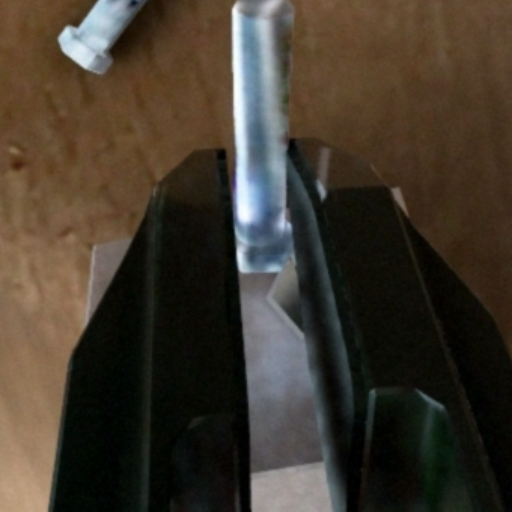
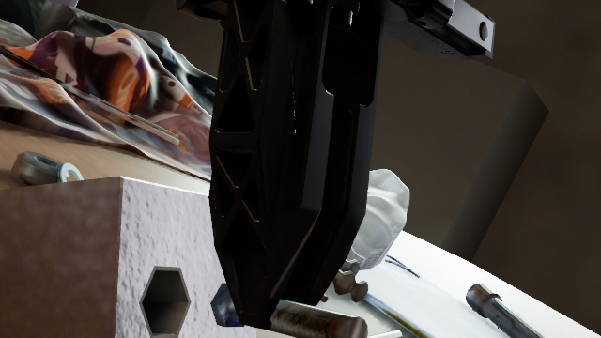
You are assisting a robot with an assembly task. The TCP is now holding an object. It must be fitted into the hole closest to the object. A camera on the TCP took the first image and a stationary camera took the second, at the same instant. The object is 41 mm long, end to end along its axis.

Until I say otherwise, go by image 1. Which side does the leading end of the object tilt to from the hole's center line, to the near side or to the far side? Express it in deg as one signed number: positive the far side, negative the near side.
-7
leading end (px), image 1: (258, 250)
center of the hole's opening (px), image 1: (322, 288)
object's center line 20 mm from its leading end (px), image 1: (261, 143)
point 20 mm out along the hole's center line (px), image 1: (305, 209)
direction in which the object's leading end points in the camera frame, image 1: [-0.02, 0.82, 0.57]
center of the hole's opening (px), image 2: (166, 302)
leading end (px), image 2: (227, 303)
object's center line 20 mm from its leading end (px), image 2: (285, 317)
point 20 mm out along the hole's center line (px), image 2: (233, 303)
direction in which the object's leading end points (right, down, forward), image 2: [-0.73, -0.02, 0.68]
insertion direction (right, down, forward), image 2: [-0.87, 0.09, 0.49]
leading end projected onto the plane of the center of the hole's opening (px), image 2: (188, 302)
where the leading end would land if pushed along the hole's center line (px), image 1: (273, 296)
